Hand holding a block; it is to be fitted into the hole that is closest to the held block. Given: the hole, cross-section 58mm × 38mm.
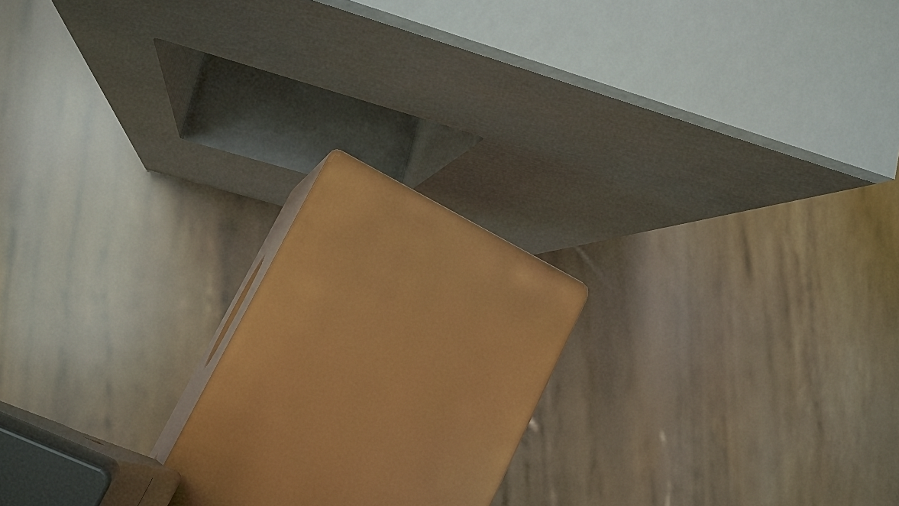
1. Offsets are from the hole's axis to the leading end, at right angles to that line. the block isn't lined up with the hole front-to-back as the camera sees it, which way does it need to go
back, away from the camera
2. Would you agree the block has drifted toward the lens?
Yes
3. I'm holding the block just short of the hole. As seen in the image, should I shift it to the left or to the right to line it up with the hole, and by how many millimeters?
To the left, 18 mm
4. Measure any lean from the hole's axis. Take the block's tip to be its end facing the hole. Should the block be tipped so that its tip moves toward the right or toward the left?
Its tip should move toward the left.
